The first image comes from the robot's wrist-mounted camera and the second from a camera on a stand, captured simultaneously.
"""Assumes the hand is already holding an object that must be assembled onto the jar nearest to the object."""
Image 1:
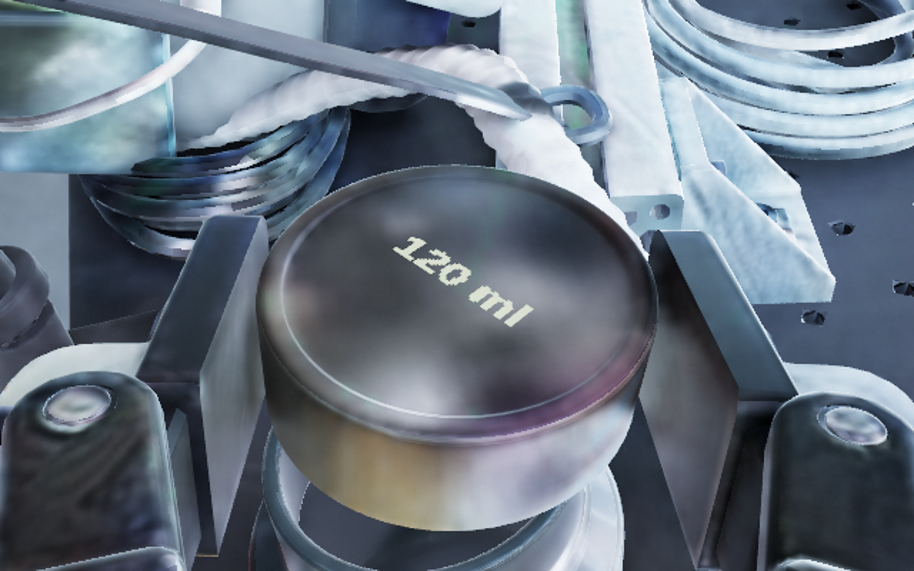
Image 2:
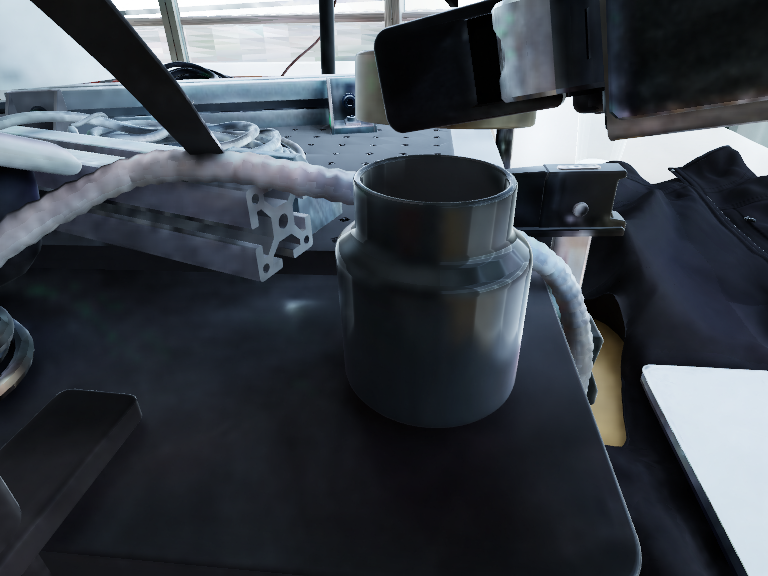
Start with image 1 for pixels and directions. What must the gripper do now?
Tilt the object's top 8 degrees left, pivoting on its lower end. Shift the object 5.5 mm left and 1.1 mm away from the camera. Then push it straight on.
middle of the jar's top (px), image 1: (421, 436)
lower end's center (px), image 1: (453, 372)
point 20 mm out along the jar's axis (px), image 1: (404, 337)
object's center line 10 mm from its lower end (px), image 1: (457, 317)
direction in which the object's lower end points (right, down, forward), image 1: [-0.06, 0.75, 0.66]
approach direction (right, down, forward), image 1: [0.08, 0.74, 0.67]
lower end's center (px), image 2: (442, 121)
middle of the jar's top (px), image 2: (433, 174)
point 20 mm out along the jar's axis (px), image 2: (435, 99)
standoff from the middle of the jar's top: 13.3 mm
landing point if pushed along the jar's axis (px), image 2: (440, 169)
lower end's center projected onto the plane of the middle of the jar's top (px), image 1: (461, 436)
